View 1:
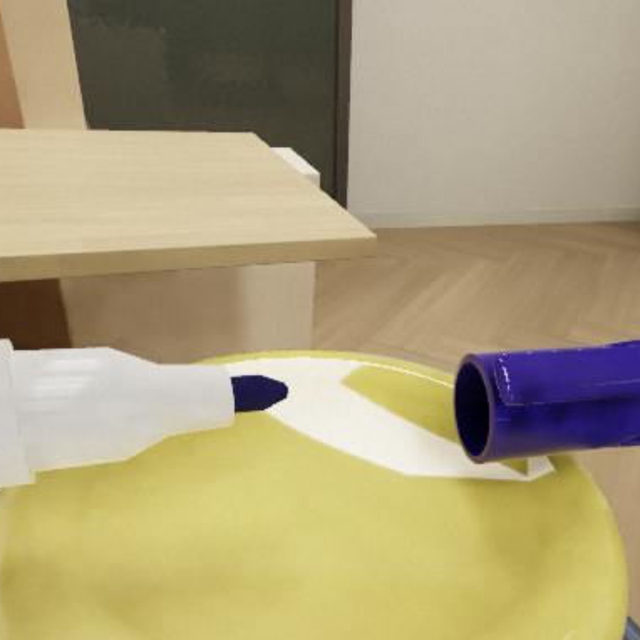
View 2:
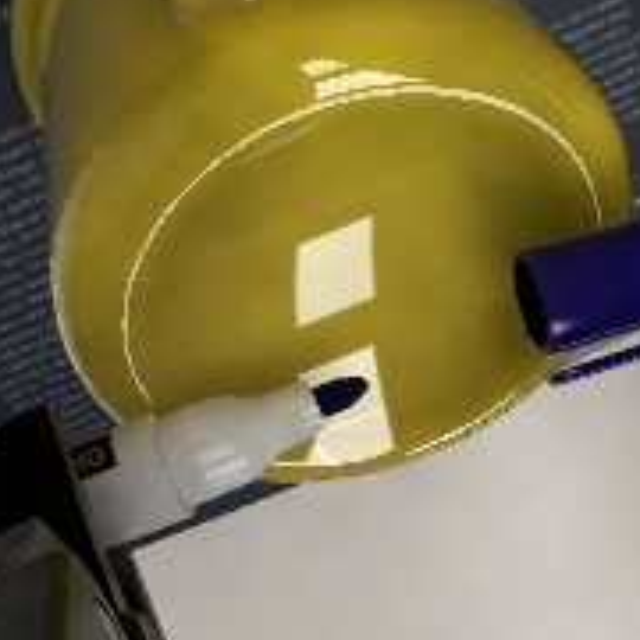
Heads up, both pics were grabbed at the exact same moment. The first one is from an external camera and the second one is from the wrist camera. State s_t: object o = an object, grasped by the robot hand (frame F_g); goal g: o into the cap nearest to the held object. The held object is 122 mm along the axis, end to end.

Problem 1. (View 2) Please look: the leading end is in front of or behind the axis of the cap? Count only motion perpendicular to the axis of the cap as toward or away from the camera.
In front
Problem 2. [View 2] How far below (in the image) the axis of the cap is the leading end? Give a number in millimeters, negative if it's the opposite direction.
4.7
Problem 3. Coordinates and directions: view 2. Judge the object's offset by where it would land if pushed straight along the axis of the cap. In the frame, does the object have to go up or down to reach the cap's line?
It has to go up in the frame.
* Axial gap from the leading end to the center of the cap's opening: 25.3 mm
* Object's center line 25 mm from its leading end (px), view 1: [60, 409]
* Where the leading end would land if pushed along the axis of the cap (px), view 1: [478, 375]
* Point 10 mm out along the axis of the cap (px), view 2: [463, 321]
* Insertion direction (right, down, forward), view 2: [0.97, -0.22, 0.12]
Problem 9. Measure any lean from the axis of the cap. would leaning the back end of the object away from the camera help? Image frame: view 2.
no
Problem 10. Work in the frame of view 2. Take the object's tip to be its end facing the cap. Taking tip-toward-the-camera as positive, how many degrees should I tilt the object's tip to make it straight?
-3.0 degrees
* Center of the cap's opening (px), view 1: [471, 409]
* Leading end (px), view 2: [368, 382]
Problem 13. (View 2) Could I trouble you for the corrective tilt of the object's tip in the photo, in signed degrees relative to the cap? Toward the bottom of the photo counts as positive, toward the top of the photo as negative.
+9.1°
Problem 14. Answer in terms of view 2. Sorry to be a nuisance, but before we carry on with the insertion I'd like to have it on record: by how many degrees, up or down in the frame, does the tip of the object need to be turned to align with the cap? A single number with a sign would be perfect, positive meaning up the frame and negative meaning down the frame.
-9.1°
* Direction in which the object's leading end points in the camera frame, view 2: [0.92, -0.38, 0.10]
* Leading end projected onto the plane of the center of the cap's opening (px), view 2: [545, 334]
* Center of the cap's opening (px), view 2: [530, 303]
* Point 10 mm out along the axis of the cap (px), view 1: [403, 416]
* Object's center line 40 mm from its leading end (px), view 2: [94, 495]
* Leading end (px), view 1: [289, 390]
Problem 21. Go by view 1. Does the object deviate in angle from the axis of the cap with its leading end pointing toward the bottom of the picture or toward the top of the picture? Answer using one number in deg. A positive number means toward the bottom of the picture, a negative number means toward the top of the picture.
-0.4
